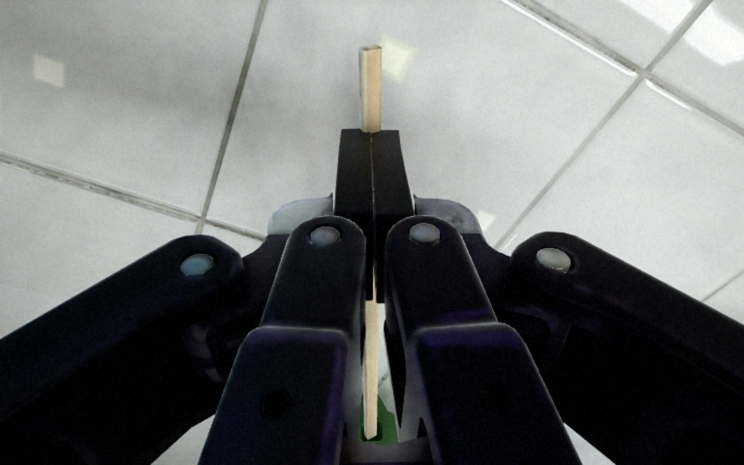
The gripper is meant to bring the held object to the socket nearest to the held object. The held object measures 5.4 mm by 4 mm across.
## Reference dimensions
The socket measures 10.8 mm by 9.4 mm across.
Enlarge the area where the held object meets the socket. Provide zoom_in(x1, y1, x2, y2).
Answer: zoom_in(340, 365, 440, 465)
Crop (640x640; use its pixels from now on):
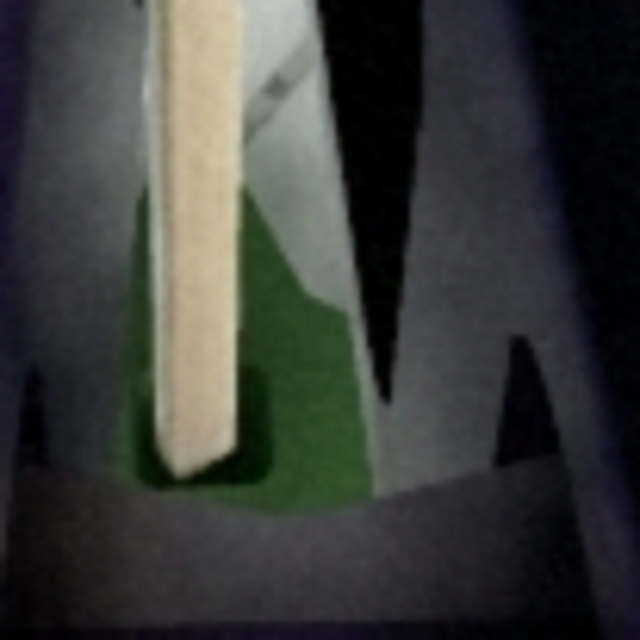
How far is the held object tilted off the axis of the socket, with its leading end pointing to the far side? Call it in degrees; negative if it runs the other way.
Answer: 2
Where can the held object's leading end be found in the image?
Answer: (195, 440)
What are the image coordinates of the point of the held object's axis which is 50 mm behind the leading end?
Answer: (194, 89)
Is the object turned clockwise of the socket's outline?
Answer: No.
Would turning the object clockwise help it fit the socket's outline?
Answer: Yes.
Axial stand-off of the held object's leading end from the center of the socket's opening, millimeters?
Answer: 4 mm
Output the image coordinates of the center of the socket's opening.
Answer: (202, 425)
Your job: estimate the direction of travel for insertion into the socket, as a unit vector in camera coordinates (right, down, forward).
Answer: [0.00, 0.77, 0.63]
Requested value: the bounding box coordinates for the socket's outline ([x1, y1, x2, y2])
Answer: [131, 363, 277, 490]
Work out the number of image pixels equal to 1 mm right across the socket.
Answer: 13.0
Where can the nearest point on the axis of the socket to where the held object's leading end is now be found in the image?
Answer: (202, 400)
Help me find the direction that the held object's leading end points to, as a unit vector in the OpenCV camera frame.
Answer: [0.00, 0.75, 0.66]
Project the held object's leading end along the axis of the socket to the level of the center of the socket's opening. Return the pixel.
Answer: (195, 465)
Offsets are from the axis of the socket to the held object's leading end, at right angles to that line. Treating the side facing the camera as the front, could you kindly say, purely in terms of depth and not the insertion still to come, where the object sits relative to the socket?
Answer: In front of it
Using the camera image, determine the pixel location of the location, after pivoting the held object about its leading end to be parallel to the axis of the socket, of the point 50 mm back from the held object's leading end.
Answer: (191, 64)
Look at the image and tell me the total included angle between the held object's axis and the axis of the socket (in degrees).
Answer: 2°
